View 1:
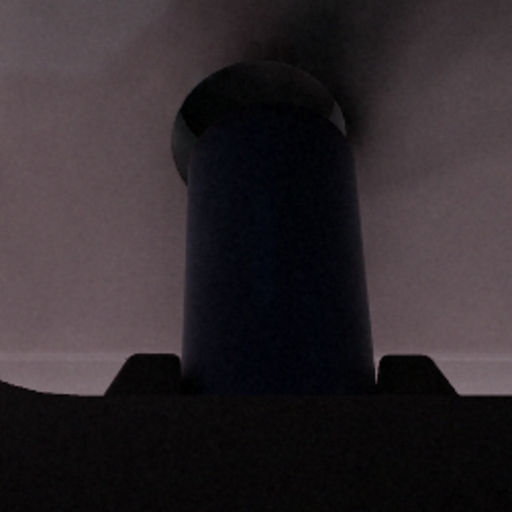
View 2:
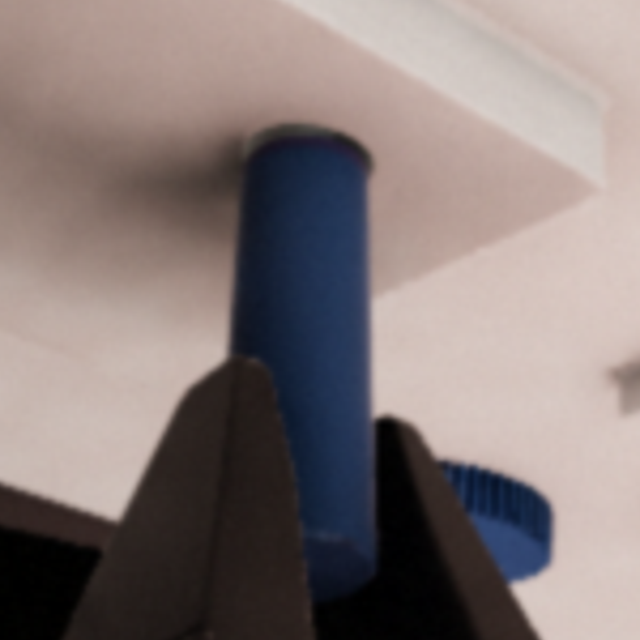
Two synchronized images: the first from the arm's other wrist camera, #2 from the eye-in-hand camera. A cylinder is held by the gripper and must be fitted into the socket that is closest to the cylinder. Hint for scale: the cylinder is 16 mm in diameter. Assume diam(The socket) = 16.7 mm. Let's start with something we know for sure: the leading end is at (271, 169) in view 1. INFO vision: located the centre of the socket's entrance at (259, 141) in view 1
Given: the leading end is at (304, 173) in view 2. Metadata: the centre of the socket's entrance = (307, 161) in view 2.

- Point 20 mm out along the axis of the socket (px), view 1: (264, 235)
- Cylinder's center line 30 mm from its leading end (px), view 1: (278, 376)
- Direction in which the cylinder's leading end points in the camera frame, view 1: [-0.04, -0.49, 0.87]
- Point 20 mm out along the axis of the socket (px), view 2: (285, 306)
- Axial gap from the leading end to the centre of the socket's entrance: 3.0 mm
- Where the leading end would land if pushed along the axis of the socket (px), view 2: (308, 153)
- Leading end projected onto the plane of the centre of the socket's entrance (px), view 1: (271, 156)
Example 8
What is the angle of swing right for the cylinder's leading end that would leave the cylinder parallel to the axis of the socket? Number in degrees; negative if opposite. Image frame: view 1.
-1
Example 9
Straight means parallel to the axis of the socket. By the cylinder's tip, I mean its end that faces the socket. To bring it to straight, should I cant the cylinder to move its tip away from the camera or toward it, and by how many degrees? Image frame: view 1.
Tip away from the camera, 10°
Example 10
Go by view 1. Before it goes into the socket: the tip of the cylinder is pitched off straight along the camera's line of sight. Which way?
Toward the lens
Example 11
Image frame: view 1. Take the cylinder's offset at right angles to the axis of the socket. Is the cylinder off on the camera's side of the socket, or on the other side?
the other side
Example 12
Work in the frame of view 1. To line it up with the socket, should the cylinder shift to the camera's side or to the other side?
the camera's side
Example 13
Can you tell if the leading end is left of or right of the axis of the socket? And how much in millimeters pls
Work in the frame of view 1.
Right, 1.0 mm
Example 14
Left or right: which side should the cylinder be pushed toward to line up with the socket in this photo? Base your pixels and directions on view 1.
left
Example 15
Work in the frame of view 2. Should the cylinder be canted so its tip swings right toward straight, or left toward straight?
Right
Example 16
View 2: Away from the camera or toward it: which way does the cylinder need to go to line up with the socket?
away
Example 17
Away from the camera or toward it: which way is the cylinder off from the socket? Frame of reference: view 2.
toward
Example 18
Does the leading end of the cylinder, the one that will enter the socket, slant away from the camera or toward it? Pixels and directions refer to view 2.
away
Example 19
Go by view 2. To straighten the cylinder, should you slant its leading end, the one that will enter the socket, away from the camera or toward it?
toward
